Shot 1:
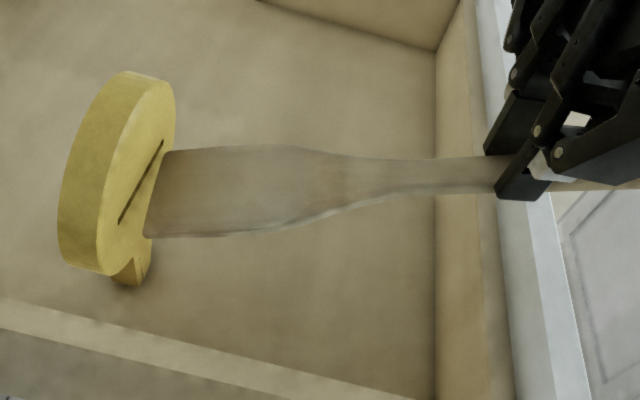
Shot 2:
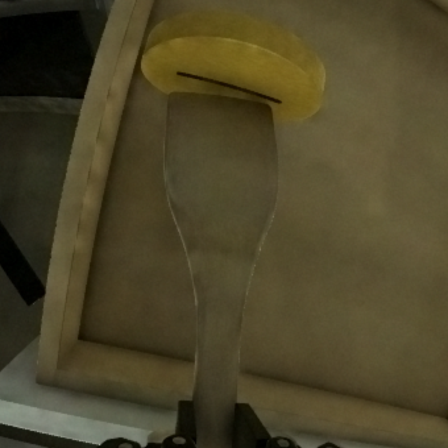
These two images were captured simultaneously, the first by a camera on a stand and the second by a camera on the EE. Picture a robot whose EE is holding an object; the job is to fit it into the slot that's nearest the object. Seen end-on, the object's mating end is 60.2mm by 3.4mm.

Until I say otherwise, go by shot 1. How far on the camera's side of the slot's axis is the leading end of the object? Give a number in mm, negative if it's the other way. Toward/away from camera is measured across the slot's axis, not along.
-1
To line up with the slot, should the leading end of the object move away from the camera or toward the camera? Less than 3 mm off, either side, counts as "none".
none
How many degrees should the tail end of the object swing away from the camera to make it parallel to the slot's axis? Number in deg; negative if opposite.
8
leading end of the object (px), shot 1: [152, 192]
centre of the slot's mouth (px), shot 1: [142, 178]
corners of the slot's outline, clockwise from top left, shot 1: [163, 137], [163, 143], [117, 227], [117, 220]
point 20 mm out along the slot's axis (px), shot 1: [180, 189]
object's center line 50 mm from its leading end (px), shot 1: [247, 187]
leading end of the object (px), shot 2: [220, 96]
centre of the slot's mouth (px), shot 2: [230, 86]
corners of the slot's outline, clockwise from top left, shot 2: [176, 71], [283, 101], [280, 104], [176, 74]
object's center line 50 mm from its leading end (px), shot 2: [222, 165]
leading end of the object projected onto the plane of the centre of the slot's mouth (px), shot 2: [222, 87]
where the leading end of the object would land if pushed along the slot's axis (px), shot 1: [139, 189]
